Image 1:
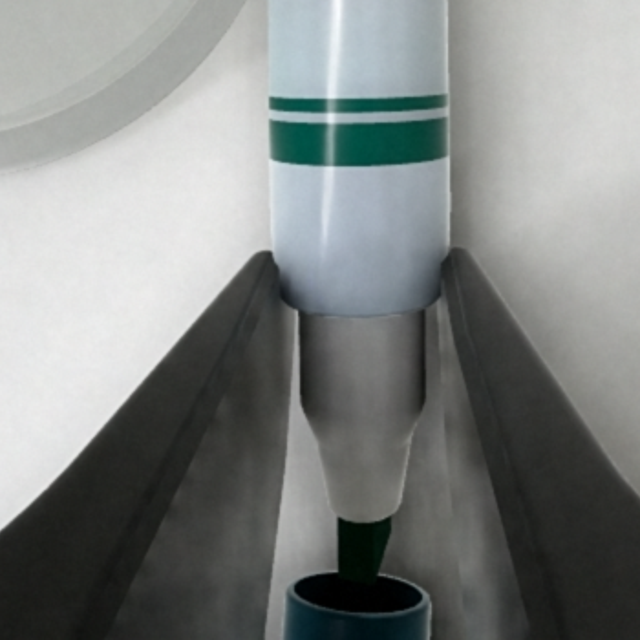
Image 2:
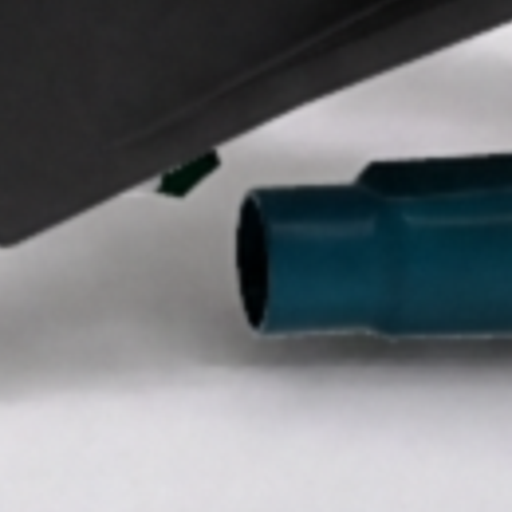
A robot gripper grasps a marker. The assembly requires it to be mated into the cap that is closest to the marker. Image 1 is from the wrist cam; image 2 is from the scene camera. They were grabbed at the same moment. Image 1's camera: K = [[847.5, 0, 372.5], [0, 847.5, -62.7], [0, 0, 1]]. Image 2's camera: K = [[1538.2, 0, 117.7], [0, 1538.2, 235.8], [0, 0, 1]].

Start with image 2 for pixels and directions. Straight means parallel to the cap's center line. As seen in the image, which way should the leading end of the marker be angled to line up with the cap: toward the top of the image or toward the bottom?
top
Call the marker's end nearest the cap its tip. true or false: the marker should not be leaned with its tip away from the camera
true
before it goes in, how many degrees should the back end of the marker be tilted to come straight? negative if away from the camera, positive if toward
-8°
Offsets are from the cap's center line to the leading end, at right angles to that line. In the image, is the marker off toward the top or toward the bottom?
Top
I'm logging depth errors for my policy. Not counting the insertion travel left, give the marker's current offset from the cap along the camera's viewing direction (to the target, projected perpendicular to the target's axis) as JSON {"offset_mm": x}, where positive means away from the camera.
{"offset_mm": -2.1}
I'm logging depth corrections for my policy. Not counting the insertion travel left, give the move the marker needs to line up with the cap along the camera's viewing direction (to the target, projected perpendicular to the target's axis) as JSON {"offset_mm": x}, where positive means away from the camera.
{"offset_mm": 2.1}
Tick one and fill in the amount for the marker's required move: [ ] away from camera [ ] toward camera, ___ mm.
Away from camera, 2.1 mm
